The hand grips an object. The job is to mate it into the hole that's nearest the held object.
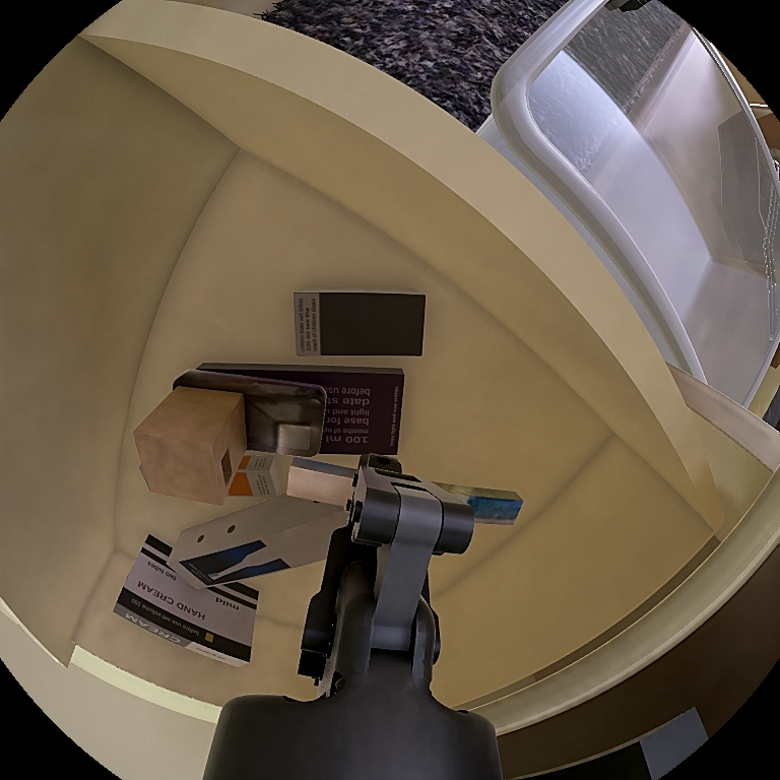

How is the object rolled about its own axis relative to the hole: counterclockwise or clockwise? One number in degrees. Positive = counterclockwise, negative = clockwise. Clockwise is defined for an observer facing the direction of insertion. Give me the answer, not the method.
-12

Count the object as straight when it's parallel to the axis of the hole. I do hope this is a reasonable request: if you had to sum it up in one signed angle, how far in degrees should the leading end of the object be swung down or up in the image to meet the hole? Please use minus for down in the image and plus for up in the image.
-7°

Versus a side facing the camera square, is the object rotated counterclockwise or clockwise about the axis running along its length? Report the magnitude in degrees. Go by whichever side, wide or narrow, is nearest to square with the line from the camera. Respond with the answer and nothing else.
29° counterclockwise

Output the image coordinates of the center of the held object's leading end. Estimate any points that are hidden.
(289, 475)

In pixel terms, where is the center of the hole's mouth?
(226, 467)

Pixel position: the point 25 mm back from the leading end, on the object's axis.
(335, 485)

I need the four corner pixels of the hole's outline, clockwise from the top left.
(228, 447), (232, 473), (225, 488), (221, 461)

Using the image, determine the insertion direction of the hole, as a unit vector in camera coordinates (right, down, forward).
[-0.98, -0.09, -0.16]

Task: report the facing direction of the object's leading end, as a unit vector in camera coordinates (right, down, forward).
[-0.97, -0.21, -0.14]

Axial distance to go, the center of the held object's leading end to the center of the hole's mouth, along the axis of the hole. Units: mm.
35.6 mm

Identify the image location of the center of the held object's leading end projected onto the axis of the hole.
(289, 475)

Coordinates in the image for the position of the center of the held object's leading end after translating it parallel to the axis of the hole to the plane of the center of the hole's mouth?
(226, 467)
